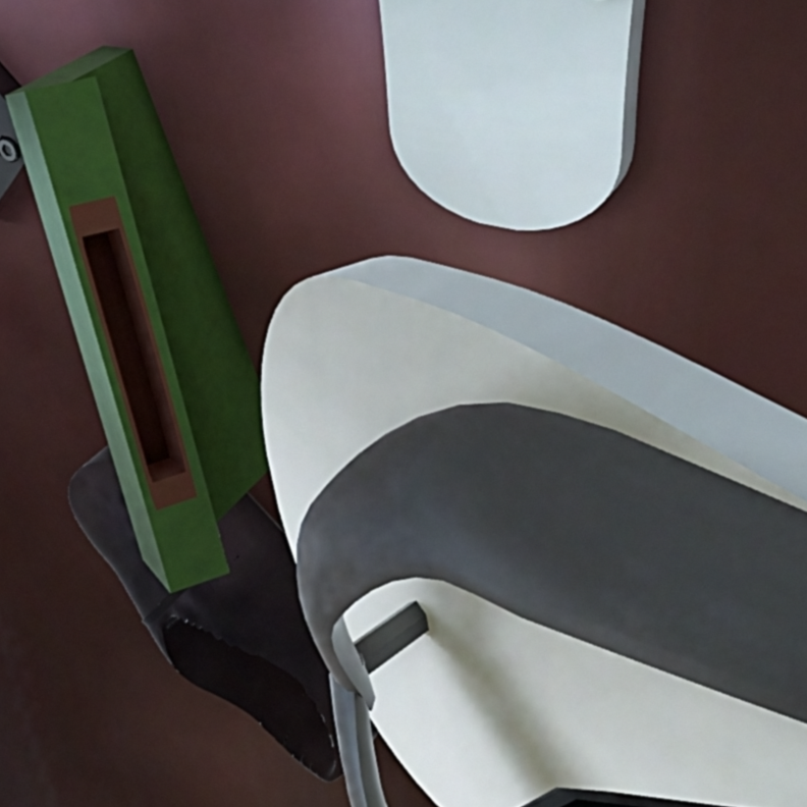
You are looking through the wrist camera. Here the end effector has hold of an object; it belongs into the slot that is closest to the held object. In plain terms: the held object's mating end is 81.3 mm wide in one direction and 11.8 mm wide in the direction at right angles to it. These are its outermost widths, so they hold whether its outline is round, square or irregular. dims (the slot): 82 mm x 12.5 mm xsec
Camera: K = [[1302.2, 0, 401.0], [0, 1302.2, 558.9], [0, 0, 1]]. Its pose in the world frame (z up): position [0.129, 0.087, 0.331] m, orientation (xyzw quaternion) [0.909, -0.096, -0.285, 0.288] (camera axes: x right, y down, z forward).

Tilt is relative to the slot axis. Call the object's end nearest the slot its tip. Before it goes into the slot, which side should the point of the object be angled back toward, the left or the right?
It should be angled back toward the right.
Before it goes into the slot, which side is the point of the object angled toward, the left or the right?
It's angled toward the left.
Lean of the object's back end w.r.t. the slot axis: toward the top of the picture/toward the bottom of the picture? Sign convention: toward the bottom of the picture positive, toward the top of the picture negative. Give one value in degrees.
+4
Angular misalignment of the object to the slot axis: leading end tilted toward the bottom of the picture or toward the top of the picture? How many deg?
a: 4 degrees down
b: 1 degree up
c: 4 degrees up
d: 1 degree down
c
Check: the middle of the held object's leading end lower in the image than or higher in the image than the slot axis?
higher
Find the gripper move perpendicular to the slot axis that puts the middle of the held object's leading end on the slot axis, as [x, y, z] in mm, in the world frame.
[4.0, -7.1, -5.4]
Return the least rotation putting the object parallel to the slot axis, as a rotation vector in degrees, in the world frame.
[-3, -5, 5]
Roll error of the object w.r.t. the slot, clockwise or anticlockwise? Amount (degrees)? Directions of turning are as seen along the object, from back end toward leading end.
1 degree anticlockwise
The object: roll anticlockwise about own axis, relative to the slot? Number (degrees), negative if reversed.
+1
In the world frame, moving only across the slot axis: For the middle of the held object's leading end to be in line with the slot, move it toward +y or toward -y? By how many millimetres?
7.1 mm -y
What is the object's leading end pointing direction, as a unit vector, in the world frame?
[-0.87, 0.06, -0.49]
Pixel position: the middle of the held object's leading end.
(298, 478)
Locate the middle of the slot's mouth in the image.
(136, 359)
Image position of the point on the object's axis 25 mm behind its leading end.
(359, 515)
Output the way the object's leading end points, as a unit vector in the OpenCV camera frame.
[-0.51, -0.32, 0.80]
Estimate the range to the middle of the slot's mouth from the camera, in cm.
43.4 cm
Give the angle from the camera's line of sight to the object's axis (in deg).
31
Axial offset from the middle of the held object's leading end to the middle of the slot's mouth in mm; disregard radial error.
182.3 mm
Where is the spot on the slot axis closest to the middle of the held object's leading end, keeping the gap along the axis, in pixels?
(341, 492)
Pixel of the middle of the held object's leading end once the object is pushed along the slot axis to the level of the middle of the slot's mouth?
(107, 348)
